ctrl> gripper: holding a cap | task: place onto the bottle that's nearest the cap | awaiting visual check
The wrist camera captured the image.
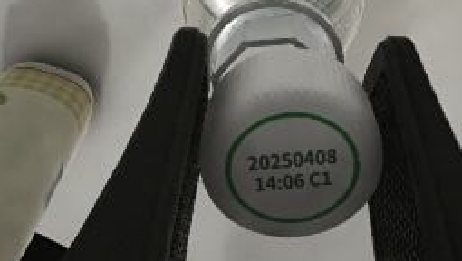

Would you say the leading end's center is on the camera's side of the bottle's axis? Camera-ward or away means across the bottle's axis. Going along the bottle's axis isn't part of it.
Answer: no
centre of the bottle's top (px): [273, 95]
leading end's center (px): [288, 120]
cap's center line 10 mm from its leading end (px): [291, 153]
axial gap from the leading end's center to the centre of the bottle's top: 6 mm
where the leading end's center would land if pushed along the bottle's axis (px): [287, 104]
